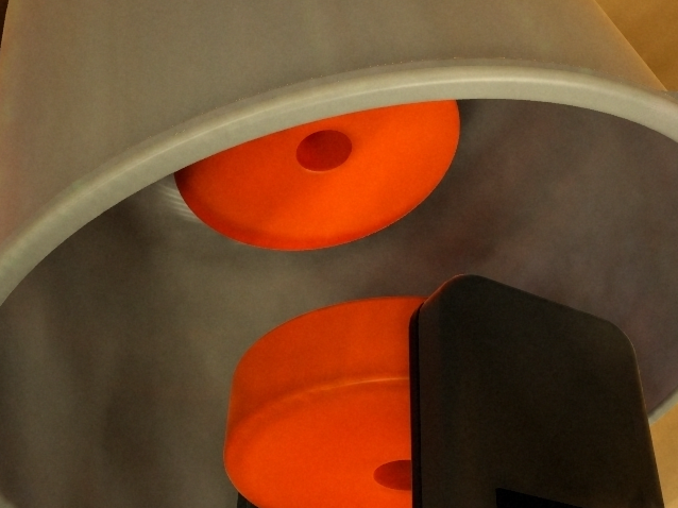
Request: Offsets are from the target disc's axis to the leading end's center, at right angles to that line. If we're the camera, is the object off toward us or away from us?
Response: away from us

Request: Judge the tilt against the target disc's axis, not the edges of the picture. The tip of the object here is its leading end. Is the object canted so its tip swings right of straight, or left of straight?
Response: Right

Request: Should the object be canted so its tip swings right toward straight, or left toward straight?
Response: Left

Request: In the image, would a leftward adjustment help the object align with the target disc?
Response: Yes
